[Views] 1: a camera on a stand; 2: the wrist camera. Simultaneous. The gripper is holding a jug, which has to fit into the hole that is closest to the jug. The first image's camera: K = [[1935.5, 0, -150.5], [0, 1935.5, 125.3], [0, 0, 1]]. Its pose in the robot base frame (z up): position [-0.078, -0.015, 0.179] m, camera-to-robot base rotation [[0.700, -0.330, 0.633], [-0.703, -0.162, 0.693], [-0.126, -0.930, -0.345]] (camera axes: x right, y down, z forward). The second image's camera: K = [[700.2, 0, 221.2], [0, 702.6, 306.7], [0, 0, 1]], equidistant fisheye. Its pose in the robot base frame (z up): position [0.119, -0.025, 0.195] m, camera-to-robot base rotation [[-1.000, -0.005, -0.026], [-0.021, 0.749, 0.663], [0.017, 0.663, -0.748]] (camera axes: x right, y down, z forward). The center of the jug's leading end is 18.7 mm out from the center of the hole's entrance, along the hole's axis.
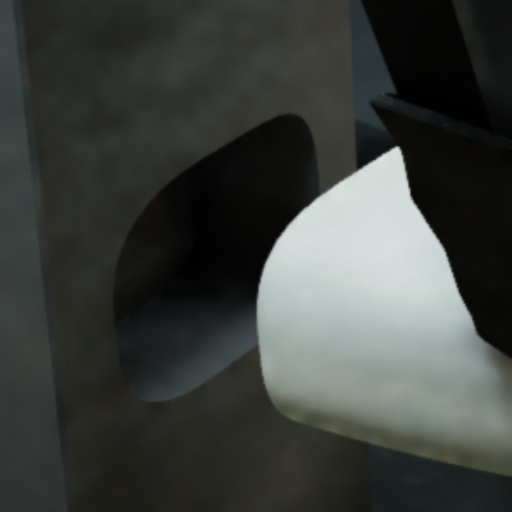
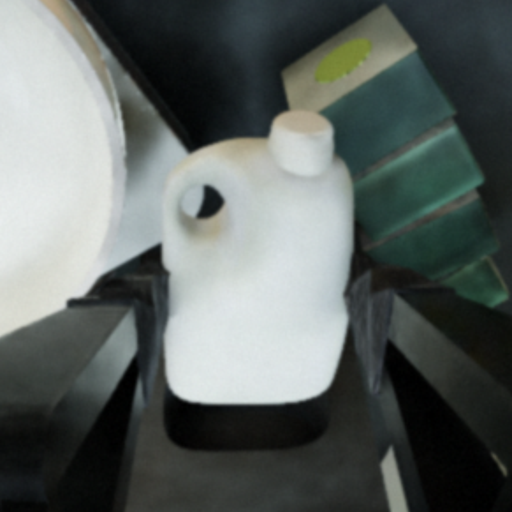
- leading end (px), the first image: (352, 278)
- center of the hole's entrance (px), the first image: (223, 259)
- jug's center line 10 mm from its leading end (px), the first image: (426, 293)
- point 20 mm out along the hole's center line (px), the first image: (361, 293)
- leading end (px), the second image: (249, 363)
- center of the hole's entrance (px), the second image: (246, 406)
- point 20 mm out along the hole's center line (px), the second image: (250, 355)
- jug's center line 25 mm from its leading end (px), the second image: (256, 290)
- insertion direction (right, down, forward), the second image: [-0.02, 0.75, 0.66]
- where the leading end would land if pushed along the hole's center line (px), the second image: (246, 411)
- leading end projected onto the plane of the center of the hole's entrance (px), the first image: (223, 246)
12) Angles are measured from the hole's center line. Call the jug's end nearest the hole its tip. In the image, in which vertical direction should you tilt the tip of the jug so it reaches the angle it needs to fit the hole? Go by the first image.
Up
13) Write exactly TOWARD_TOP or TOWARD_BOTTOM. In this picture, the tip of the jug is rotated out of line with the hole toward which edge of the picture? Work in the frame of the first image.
TOWARD_BOTTOM
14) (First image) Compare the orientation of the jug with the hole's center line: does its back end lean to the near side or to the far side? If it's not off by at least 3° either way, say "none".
none
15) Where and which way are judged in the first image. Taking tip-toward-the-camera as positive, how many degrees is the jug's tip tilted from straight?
-2 degrees
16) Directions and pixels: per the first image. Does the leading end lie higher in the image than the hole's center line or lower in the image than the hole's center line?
higher
